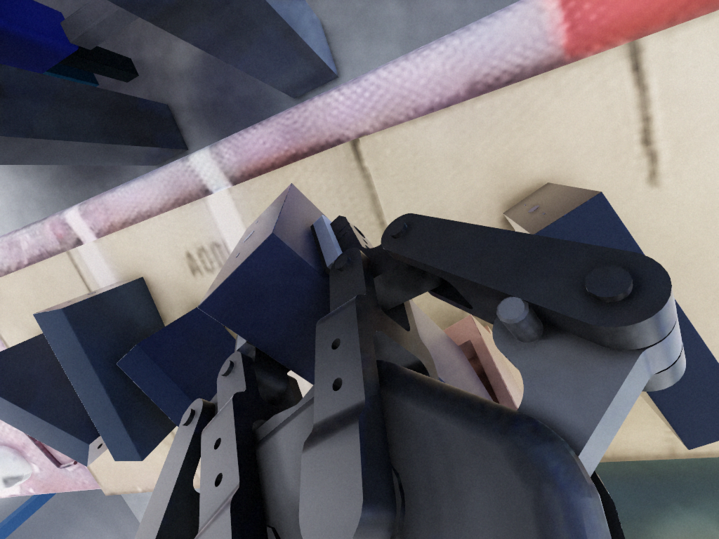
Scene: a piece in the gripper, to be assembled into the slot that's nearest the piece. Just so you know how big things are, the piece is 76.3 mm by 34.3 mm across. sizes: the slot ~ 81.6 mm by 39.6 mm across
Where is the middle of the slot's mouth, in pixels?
(465, 407)

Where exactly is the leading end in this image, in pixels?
(463, 406)

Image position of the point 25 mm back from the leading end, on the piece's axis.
(439, 386)

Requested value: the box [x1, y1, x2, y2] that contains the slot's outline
[423, 339, 530, 496]

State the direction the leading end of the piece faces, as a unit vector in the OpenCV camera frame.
[0.67, 0.63, 0.39]

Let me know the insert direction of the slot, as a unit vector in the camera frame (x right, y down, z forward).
[0.66, 0.56, 0.51]

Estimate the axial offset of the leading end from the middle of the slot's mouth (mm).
6.7

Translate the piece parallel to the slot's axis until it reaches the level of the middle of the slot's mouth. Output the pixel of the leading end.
(468, 410)

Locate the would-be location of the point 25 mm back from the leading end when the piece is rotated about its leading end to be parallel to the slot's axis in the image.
(441, 391)

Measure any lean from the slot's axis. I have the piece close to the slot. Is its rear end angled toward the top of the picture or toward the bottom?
Top

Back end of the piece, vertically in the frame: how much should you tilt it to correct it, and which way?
4°, down

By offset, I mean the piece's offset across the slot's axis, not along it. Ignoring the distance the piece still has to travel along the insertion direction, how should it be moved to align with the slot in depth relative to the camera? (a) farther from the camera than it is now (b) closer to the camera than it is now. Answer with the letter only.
a

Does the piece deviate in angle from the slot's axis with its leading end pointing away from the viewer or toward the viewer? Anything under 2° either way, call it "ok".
toward

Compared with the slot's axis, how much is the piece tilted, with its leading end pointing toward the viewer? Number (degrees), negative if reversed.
+7

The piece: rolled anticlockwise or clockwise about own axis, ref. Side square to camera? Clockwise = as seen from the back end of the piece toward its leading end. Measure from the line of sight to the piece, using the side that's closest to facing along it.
clockwise

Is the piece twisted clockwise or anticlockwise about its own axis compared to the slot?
anticlockwise
